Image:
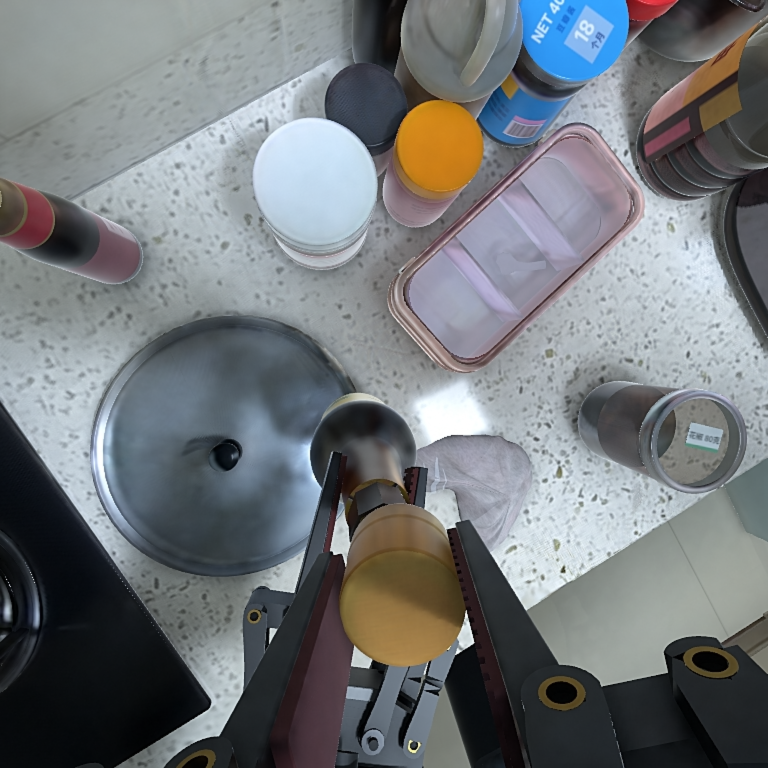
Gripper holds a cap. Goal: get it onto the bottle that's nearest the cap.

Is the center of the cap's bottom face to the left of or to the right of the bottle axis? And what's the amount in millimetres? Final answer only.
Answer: right, 4.0 mm
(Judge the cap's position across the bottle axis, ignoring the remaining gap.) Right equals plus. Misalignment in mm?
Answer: 4.0 mm
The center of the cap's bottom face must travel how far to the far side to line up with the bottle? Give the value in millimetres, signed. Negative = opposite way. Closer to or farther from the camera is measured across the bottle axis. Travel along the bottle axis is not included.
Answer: 8.4
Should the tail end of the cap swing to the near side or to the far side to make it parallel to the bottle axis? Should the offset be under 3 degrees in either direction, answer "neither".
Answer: neither
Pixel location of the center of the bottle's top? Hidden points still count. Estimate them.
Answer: (385, 537)
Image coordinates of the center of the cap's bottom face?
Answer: (400, 550)
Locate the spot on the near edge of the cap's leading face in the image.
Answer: (387, 504)
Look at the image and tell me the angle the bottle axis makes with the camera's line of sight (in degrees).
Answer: 23 degrees
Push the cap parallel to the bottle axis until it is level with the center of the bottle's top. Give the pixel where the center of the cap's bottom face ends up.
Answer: (389, 514)
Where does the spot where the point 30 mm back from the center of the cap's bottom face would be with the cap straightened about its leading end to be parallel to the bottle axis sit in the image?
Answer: (416, 599)
